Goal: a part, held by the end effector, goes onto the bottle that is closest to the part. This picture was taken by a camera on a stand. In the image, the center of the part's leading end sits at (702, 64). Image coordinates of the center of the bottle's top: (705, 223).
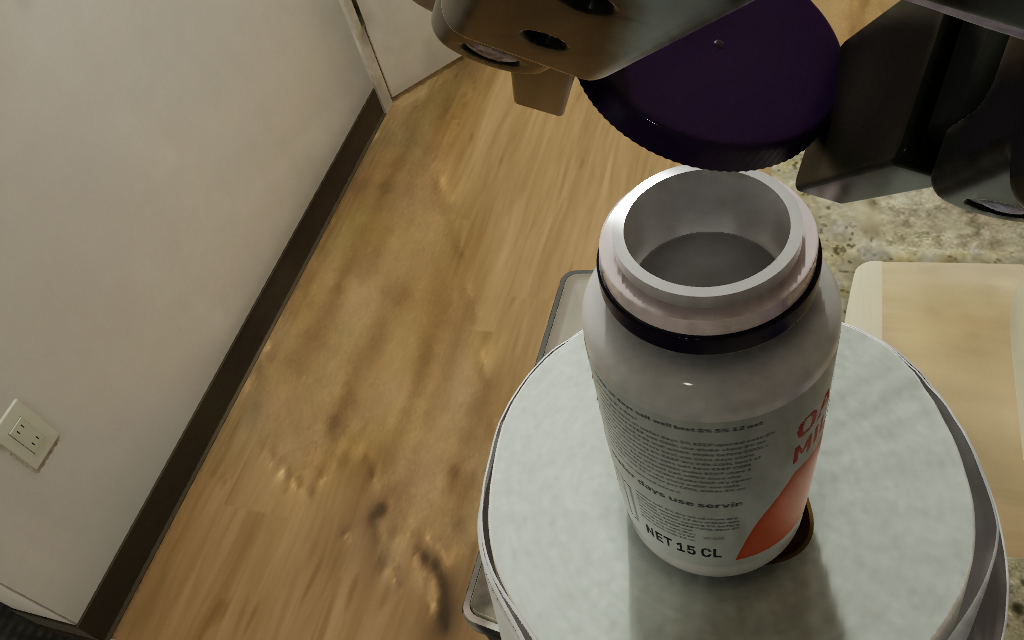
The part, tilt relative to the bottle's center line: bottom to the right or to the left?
left
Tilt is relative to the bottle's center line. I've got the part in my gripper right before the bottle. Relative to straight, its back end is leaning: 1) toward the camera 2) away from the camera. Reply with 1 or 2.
1
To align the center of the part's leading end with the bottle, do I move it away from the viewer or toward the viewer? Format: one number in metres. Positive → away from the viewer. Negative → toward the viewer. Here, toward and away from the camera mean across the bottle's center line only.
0.0001
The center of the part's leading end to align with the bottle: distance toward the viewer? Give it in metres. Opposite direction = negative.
-0.0001
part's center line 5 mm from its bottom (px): (714, 37)
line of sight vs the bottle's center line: 43.4°
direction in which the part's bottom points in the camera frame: [-0.14, 0.46, 0.88]
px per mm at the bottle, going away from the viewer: 4.3
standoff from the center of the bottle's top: 0.0327 m
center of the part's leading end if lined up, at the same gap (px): (701, 63)
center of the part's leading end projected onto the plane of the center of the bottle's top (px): (705, 224)
